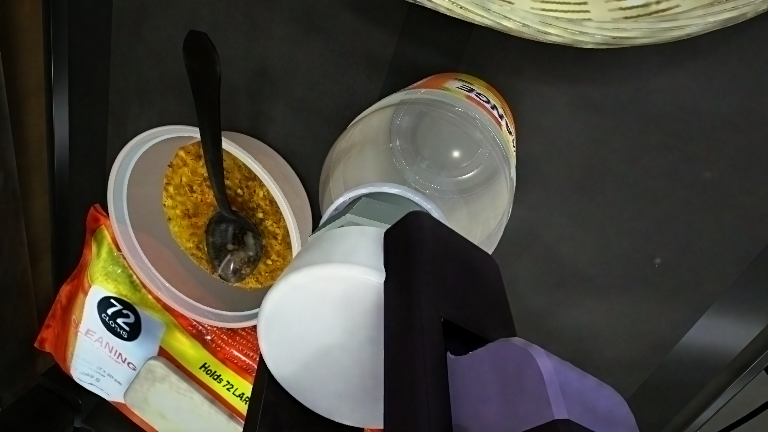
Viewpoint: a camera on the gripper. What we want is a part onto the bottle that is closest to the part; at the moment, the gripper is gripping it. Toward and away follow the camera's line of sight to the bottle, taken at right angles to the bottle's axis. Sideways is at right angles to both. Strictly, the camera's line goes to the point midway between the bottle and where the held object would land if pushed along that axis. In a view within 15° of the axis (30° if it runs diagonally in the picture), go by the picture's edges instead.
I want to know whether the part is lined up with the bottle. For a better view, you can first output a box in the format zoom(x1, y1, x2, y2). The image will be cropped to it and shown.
zoom(220, 130, 520, 430)
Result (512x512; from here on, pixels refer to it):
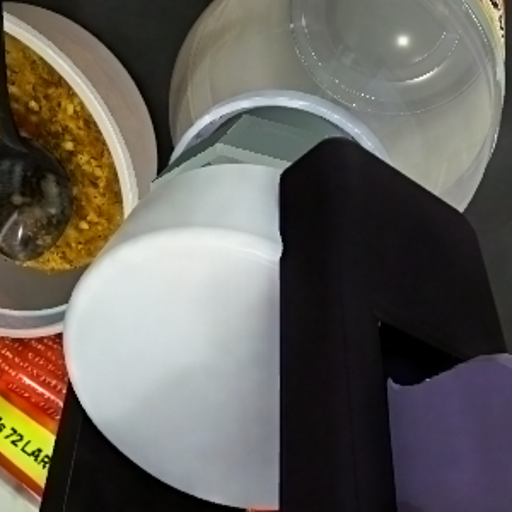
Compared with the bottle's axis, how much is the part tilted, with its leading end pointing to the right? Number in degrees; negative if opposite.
-3
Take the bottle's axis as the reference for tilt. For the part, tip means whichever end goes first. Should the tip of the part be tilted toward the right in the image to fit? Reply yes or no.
yes
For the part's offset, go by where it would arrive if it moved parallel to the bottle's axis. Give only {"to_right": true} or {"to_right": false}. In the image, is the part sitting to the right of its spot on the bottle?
{"to_right": true}
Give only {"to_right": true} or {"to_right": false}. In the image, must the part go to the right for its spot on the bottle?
{"to_right": false}
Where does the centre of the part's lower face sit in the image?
(257, 300)
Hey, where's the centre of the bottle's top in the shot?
(244, 251)
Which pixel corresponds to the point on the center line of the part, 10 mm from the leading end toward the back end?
(231, 359)
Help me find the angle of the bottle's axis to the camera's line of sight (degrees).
36
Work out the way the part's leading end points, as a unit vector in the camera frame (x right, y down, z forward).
[0.23, -0.41, 0.88]
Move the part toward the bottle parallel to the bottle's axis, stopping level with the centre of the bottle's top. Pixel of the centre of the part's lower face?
(280, 257)
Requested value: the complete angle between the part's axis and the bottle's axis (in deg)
3
